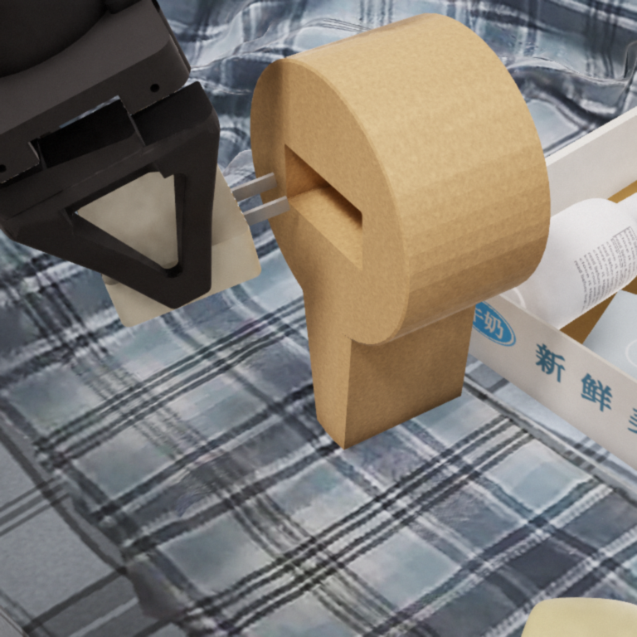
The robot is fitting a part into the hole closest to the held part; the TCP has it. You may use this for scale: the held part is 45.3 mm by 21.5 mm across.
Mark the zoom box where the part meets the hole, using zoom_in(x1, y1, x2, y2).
zoom_in(40, 50, 410, 420)
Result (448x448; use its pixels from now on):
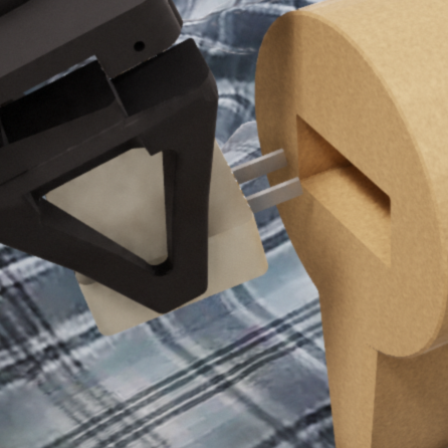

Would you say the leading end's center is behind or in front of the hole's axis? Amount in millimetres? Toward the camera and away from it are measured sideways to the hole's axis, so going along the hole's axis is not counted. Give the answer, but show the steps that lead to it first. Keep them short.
Leading end at (292, 171), hole at (342, 189)
Gap along the axis ≈ 2.5 mm
Pushed straight in, it lands at (300, 168)
Its miss has a component of 31.8 px away from the viewer
Scale that way ≈ 1.5 px/mm
Offset = 31.8 / 1.5 = 21.2 mm
Answer: behind, 21.2 mm

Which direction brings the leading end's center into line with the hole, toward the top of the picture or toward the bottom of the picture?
down

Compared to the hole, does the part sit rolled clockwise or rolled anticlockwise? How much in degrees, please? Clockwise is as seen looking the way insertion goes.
clockwise, 6 deg

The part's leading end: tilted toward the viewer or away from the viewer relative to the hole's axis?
toward

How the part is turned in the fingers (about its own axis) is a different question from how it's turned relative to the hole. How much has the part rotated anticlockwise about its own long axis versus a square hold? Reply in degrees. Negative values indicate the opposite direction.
-7

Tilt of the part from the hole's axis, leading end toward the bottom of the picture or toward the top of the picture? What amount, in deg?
up, 1 deg

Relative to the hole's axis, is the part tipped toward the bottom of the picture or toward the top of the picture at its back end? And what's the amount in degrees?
down, 1 deg
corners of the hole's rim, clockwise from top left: (296, 112), (390, 197), (390, 269), (299, 182)
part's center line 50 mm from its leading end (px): (123, 237)
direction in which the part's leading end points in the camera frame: [0.92, -0.37, 0.11]
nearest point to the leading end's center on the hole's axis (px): (334, 192)
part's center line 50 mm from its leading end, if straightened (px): (129, 230)
